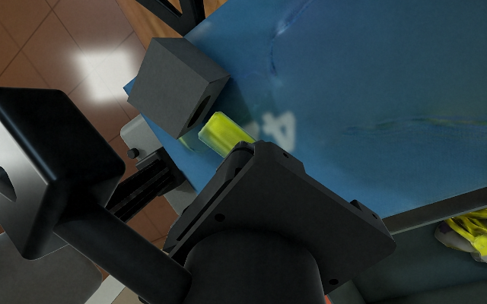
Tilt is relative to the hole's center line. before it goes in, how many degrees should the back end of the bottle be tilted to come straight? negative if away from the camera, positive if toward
+10.8°
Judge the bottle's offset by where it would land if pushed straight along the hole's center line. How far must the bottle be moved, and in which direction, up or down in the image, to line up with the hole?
2.9 mm up
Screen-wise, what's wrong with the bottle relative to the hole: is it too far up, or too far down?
It's too far down on the screen.
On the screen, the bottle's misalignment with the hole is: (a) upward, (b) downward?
(b) downward
